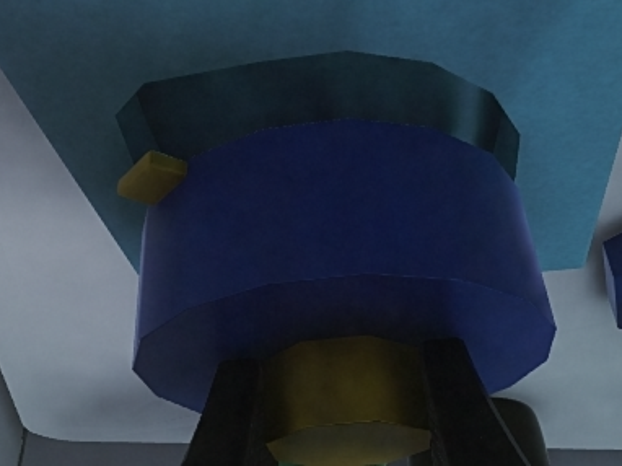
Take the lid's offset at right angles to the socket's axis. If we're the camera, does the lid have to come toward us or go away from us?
toward us
